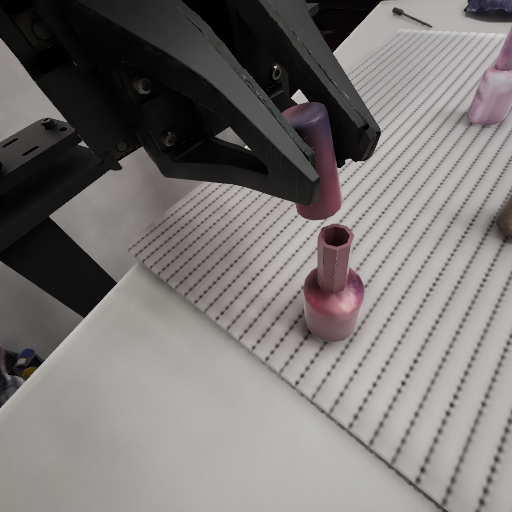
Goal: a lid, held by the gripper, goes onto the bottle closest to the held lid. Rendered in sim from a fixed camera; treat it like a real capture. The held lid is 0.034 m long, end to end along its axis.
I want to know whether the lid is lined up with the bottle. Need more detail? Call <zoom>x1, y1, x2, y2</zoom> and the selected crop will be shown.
<zoom>250, 90, 450, 290</zoom>
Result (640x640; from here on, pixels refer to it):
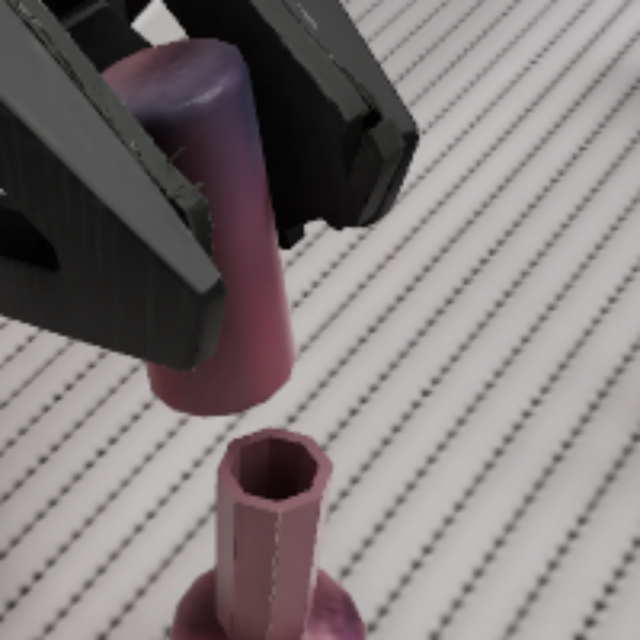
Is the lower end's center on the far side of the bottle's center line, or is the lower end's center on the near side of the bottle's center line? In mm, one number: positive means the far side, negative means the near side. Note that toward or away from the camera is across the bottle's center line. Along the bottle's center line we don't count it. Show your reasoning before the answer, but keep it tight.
Lower end at (221, 371), bottle at (274, 468)
Gap along the axis ≈ 5.9 mm
Pushed straight on, it lands at (221, 408)
Its miss has a component of 58.6 px to the far side
Scale that way ≈ 6.51 px/mm
Offset = 58.6 / 6.51 = 9.0 mm
=> 9.0
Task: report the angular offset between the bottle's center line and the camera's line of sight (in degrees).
41 deg
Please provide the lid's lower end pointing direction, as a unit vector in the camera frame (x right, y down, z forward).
[0.32, 0.63, 0.71]
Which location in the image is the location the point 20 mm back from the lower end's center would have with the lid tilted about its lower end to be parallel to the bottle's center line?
(222, 215)
